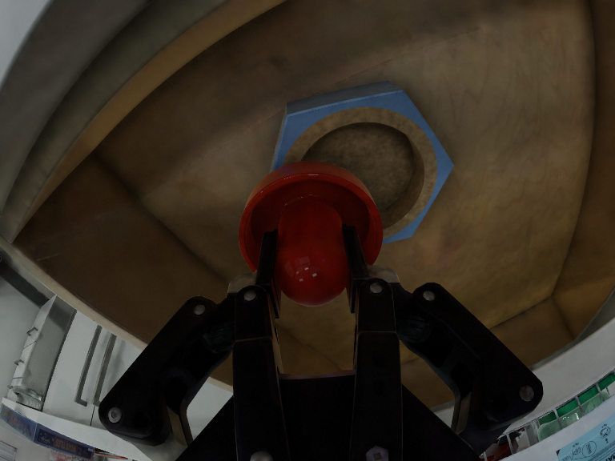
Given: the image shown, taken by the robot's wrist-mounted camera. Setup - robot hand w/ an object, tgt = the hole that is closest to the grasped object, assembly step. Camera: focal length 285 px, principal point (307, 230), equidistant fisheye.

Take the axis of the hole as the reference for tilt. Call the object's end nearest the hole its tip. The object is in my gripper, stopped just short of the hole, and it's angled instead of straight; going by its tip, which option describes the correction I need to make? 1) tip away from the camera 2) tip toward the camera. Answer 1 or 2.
2
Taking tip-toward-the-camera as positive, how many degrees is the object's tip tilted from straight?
-10 degrees
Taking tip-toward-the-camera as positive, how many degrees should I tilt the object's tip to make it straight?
10 degrees
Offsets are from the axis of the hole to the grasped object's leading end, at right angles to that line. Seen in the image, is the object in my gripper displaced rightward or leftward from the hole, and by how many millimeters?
Leftward, 33.1 mm
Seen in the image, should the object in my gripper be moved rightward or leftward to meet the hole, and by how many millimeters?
Rightward, 33.1 mm
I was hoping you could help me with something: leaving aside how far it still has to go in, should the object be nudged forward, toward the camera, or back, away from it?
forward
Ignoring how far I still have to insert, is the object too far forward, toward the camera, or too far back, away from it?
It's too far back.
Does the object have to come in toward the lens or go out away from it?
in
